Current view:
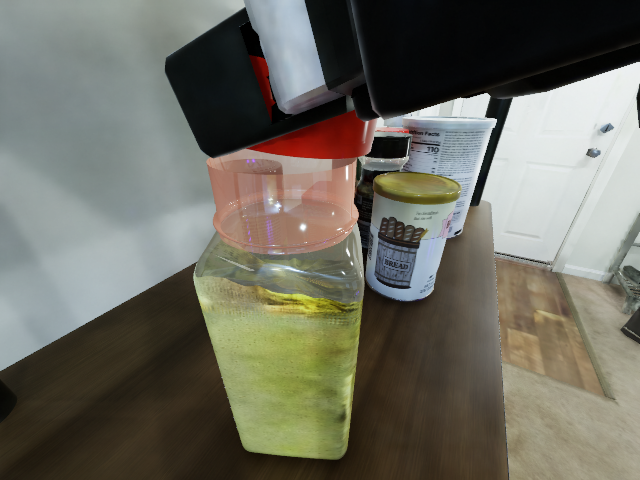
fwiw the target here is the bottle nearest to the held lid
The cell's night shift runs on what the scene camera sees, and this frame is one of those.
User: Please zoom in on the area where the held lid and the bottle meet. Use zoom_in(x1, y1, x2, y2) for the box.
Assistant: zoom_in(190, 30, 500, 340)
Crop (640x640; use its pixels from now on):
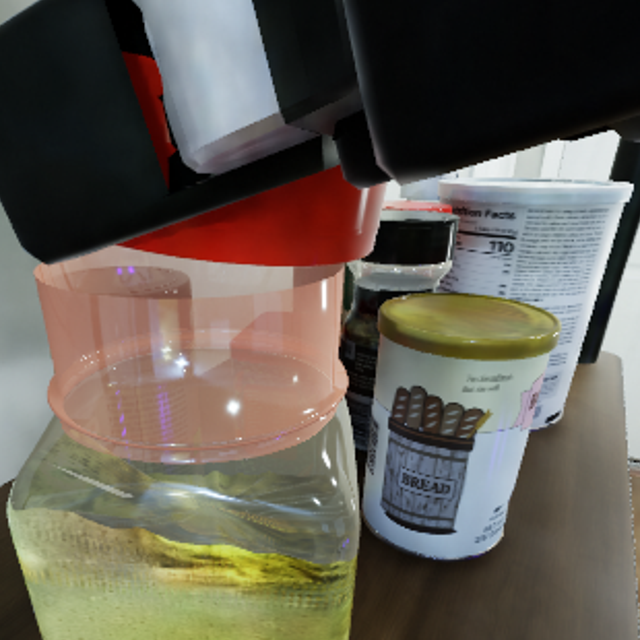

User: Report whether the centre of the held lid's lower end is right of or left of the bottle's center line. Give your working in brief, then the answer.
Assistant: Lower end at (206, 218), bottle at (201, 369)
Gap along the axis ≈ 24.4 mm
Pushed straight on, it lands at (214, 359)
Its miss has a component of 13.7 px right
Scale that way ≈ 5.51 px/mm
Offset = 13.7 / 5.51 = 2.5 mm
Final answer: right

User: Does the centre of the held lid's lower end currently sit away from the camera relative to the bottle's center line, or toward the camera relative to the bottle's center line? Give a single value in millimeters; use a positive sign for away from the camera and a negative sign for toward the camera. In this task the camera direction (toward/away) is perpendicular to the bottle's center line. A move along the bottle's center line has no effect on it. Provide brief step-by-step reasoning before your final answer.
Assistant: Lower end at (206, 218), bottle at (201, 369)
Gap along the axis ≈ 24.4 mm
Pushed straight on, it lands at (214, 359)
Its miss has a component of 9.3 px away from the camera
Scale that way ≈ 1.98 px/mm
Offset = 9.3 / 1.98 = 4.7 mm
Final answer: 4.7

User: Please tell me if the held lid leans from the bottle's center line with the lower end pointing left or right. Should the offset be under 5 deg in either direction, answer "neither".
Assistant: left

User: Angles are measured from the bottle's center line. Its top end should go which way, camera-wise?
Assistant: Away from the camera.

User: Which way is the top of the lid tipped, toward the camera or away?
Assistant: toward
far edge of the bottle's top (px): (199, 325)
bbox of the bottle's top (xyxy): [45, 325, 347, 441]
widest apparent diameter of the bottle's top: 302 px
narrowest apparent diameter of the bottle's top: 114 px
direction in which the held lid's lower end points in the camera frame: [-0.14, 0.84, 0.52]
